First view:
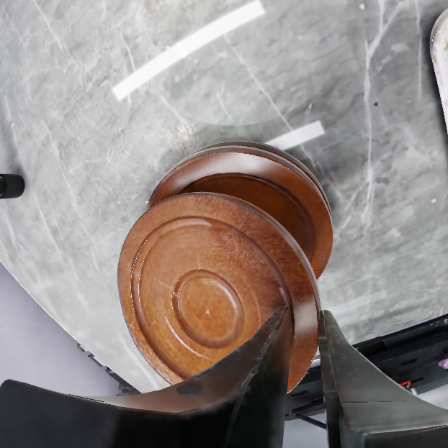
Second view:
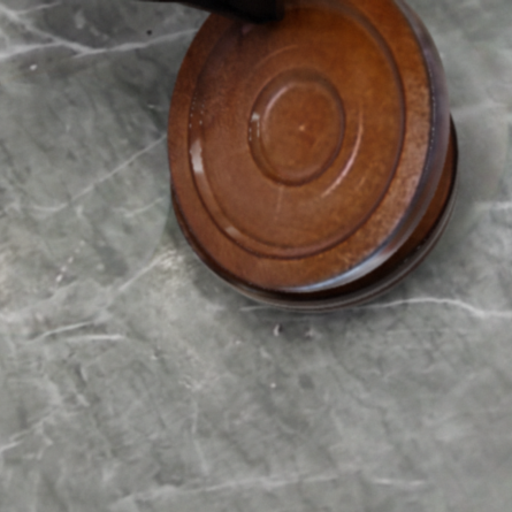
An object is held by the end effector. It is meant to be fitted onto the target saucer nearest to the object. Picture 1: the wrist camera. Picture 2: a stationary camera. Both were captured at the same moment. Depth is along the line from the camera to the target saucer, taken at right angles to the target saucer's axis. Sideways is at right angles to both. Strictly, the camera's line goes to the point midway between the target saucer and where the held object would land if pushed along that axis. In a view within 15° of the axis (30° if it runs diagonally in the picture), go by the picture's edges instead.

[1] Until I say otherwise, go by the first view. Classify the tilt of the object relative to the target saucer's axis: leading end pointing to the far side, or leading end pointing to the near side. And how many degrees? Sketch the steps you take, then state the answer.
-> Leading end at (213, 304)
10 mm back along its center line: (203, 312)
If it were straight, that would be at (210, 319)
The difference has a component of 4.1 px to the near side
At about 1.34 px/mm, that's 4.1 / 1.34 = 3.1 mm
Its rear end leans asin(3.1 / 10) = 18° that way, so its leading end points to the far side
Answer: Far side, 18°

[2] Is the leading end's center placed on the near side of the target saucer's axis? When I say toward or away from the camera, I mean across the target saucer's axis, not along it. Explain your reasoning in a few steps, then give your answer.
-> The first view: leading end at (213, 304), target saucer at (235, 244)
The second view: leading end at (309, 131), target saucer at (309, 162)
Let g be the gap along the axis, d the offset away from the first view's camera, and s the offset to the right in the first view
s ≈ -4.8 mm
In the first view it looks 32.4 mm out along the axis: 0.6 g + 0.8 d + 0.02 s = 32.4
In the second view it looks 9.8 mm out along the axis: 0.45 g - 0.58 d + 0.68 s = 9.8
Solving: g = 41.4 mm, d = 9.6 mm
Answer: No

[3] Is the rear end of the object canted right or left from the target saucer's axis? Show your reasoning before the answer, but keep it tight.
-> Leading end at (213, 304)
10 mm back along its center line: (203, 312)
If it were straight, that would be at (210, 319)
The difference has a component of 7.8 px left
At about 2.07 px/mm, that's 7.8 / 2.07 = 3.8 mm
Its rear end leans asin(3.8 / 10) = 22° that way, so its leading end points right
Answer: Left

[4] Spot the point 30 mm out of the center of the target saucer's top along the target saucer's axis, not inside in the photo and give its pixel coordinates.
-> (228, 278)

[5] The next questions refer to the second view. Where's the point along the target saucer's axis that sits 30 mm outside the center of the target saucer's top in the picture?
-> (293, 127)

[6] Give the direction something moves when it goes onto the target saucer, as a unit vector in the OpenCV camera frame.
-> [0.23, 0.29, 0.93]

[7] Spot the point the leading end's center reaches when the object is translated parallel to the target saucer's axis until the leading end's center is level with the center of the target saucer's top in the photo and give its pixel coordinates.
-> (330, 178)

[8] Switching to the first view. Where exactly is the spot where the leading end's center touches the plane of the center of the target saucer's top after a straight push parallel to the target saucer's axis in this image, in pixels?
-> (224, 254)

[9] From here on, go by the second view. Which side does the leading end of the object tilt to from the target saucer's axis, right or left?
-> Right

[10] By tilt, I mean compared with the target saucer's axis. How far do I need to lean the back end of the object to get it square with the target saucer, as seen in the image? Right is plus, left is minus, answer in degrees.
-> 28°
